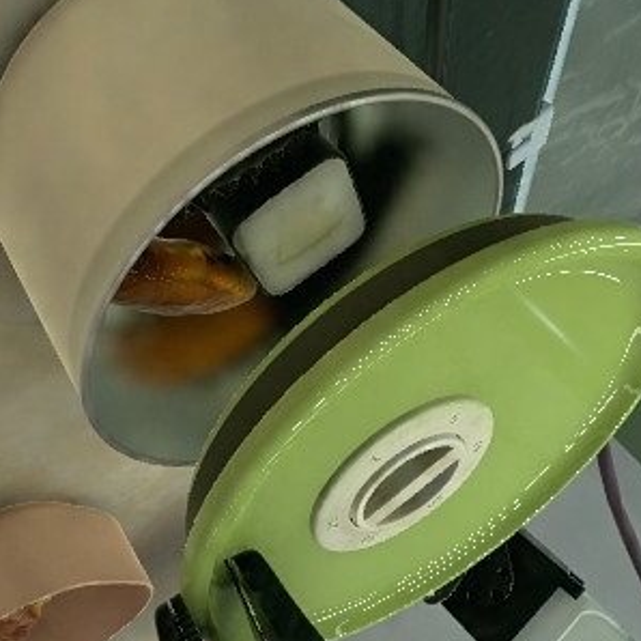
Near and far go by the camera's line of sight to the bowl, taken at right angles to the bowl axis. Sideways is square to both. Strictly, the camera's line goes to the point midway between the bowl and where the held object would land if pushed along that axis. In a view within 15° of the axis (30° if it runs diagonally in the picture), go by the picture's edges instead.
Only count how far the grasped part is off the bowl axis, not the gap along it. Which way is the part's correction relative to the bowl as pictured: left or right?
Left

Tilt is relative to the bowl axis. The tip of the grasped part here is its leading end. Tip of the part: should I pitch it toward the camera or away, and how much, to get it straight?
Toward, 10.4°

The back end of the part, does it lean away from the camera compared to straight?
No
